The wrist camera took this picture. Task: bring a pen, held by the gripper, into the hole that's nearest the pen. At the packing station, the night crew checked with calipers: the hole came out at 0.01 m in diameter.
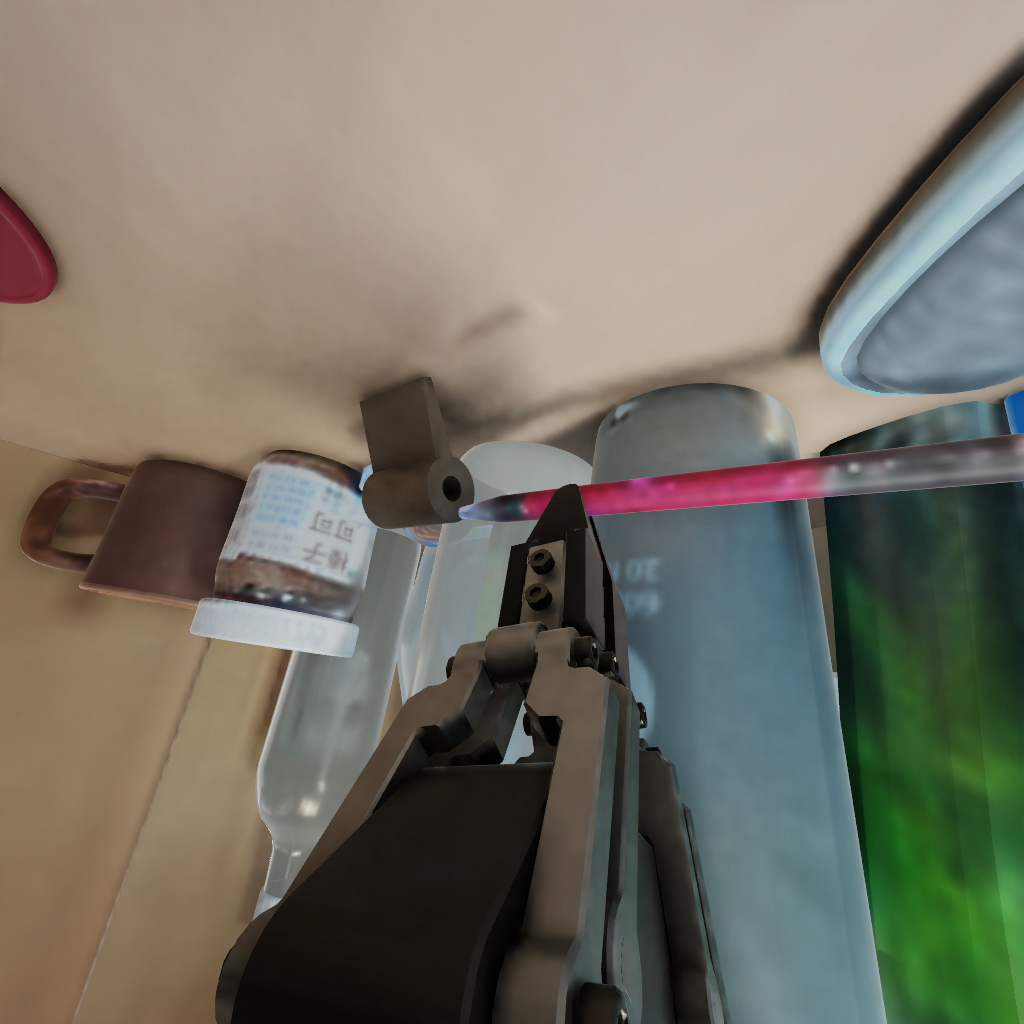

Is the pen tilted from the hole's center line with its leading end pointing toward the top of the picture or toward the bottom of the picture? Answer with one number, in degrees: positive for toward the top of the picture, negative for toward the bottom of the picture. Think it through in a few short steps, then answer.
Leading end at [462, 512]
50 mm back along its center line: [586, 500]
If it were straight, that would be at [579, 498]
The difference has a component of 3.3 px toward the bottom of the picture
At about 3.2 px/mm, that's 3.3 / 3.2 = 1.0 mm
Its tail end leans asin(1.0 / 50) = 1° that way, so its leading end points toward the top of the picture
Final answer: 1
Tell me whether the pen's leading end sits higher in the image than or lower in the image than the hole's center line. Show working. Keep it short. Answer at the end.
Leading end at [462, 512], hole at [452, 488]
Gap along the axis ≈ 6.3 mm
Pushed straight in, it lands at [450, 514]
Its miss has a component of 25.3 px toward the bottom of the picture
Scale that way ≈ 2.6 px/mm
Offset = 25.3 / 2.6 = 9.7 mm
Final answer: Lower
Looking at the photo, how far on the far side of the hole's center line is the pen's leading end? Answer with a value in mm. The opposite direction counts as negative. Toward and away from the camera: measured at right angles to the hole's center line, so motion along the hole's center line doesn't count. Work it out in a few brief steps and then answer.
Leading end at [462, 512], hole at [452, 488]
Gap along the axis ≈ 6.3 mm
Pushed straight in, it lands at [450, 514]
Its miss has a component of 5.7 px nearer to the camera
Scale that way ≈ 1.84 px/mm
Offset = 5.7 / 1.84 = 3.1 mm
Final answer: -3.1
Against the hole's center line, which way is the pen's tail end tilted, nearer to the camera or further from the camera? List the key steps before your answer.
If it were straight, the pen would be seen about 47° from end-on
It's seen about 52° from end-on
Its tail end leans 52 - 47 = 5° further from the camera, so its leading end points nearer to the camera
Final answer: Further
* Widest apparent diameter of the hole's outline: 26 px
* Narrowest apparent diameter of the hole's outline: 18 px
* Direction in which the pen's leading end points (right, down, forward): [-0.85, 0.08, 0.53]
